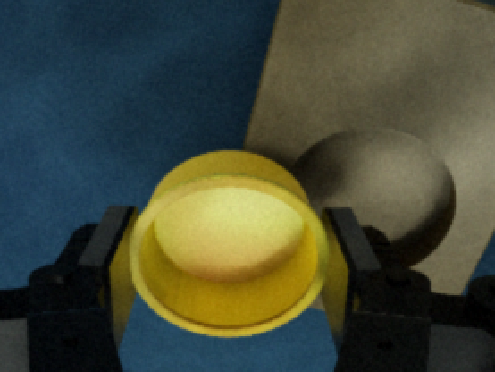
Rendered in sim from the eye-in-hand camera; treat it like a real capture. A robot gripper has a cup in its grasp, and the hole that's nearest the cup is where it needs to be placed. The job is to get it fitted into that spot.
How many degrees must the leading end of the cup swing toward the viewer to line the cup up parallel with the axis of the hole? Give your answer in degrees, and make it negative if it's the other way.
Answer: 1
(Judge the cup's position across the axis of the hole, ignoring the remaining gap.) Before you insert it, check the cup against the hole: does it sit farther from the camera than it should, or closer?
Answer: Farther
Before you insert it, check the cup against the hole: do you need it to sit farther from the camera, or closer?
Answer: Closer
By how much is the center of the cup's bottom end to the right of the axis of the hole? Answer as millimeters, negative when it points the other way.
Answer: -35
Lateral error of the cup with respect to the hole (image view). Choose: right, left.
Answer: Left
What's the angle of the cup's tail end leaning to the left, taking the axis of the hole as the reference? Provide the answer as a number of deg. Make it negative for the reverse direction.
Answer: -10
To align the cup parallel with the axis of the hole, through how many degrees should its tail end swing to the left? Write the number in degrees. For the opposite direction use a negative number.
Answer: 10
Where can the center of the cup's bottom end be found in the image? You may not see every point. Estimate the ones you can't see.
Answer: (229, 220)
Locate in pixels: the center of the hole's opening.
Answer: (368, 207)
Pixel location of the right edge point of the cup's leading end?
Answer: (309, 225)
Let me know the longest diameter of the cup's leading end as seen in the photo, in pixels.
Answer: 162
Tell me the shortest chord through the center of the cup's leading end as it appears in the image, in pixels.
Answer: 135
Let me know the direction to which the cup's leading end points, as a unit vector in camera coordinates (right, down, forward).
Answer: [0.04, -0.32, 0.95]
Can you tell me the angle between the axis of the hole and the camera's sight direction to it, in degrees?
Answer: 32
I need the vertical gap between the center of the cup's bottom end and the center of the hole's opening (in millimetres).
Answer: 9
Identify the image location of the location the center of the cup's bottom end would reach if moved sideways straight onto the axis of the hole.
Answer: (368, 225)
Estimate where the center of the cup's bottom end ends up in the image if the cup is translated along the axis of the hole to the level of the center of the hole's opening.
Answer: (235, 203)
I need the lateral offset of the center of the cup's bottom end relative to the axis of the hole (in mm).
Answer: 35
